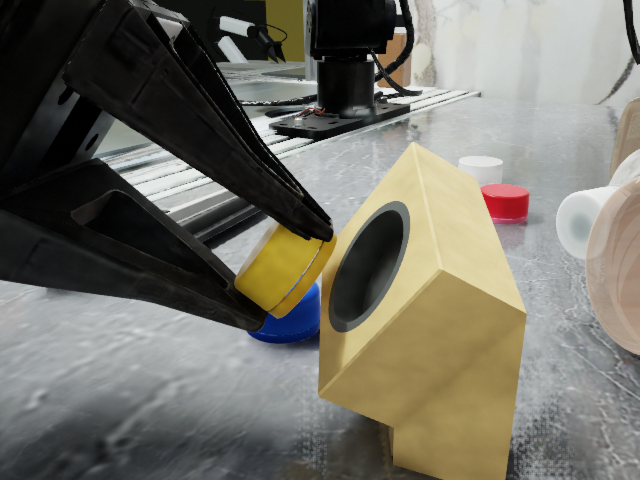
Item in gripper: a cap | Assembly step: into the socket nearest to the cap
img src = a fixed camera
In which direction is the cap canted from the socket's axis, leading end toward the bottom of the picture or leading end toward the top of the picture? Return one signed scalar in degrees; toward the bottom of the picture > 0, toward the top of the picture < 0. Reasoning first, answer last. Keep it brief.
Leading end at (306, 276)
10 mm back along its center line: (279, 256)
If it were straight, that would be at (277, 262)
The difference has a component of 5.8 px toward the top of the picture
At about 3.42 px/mm, that's 5.8 / 3.42 = 1.7 mm
Its tail end leans asin(1.7 / 10) = 10° that way, so its leading end points toward the bottom of the picture
=> 10
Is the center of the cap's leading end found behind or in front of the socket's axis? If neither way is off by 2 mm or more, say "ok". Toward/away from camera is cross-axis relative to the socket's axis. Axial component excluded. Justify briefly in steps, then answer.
Leading end at (306, 276), socket at (366, 265)
Gap along the axis ≈ 8.0 mm
Pushed straight in, it lands at (329, 287)
Its miss has a component of 23.5 px away from the viewer
Scale that way ≈ 1.27 px/mm
Offset = 23.5 / 1.27 = 18.5 mm
=> behind
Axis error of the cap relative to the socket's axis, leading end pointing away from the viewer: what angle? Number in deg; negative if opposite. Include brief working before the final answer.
Leading end at (306, 276)
10 mm back along its center line: (279, 256)
If it were straight, that would be at (277, 262)
The difference has a component of 1.1 px away from the viewer
At about 0.86 px/mm, that's 1.1 / 0.86 = 1.3 mm
Its tail end leans asin(1.3 / 10) = 7° that way, so its leading end points toward the viewer
=> -7
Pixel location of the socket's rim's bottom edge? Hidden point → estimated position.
(339, 320)
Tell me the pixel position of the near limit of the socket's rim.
(391, 274)
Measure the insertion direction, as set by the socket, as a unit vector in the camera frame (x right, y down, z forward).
[0.85, 0.43, 0.30]
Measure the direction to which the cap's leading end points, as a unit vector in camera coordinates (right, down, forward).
[0.80, 0.58, 0.16]
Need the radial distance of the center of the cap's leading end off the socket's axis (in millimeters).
21.1 mm
